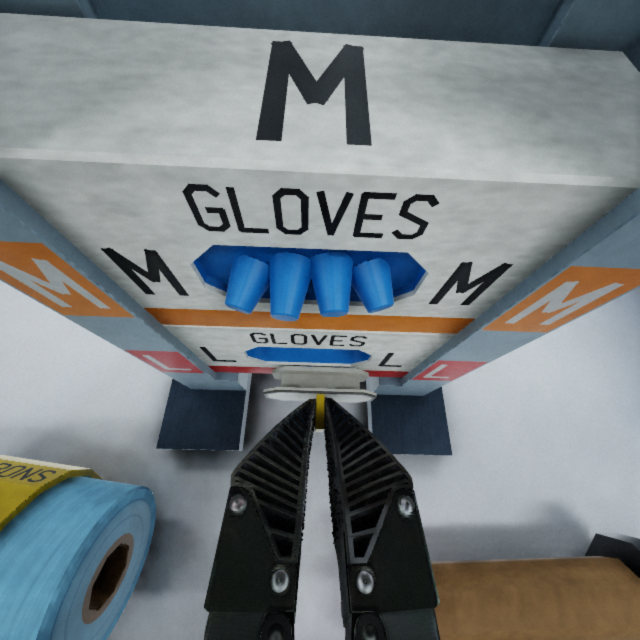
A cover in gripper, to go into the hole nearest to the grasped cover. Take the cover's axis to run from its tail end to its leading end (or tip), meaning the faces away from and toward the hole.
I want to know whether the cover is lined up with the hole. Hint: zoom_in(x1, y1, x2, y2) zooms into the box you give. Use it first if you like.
zoom_in(190, 260, 430, 500)
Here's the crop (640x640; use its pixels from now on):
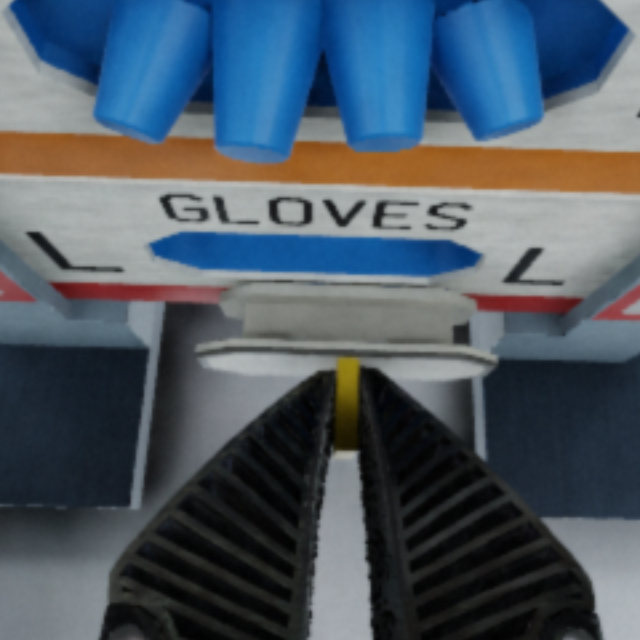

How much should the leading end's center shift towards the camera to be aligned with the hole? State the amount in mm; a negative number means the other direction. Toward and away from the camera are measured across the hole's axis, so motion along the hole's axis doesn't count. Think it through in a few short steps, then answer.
Leading end at [347, 301], hole at [315, 259]
Gap along the axis ≈ 1.3 mm
Pushed straight in, it lands at [347, 295]
Its miss has a component of 34.5 px farther from the camera
Scale that way ≈ 1.5 px/mm
Offset = 34.5 / 1.5 = 23.0 mm
So: +23.0

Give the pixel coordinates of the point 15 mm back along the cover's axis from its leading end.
[345, 378]

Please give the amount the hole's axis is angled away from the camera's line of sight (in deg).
72

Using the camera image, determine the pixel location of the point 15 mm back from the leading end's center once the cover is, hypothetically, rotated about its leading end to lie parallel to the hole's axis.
[346, 378]

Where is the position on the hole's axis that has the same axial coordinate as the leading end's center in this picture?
[315, 267]

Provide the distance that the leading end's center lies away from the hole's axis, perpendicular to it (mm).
23.9
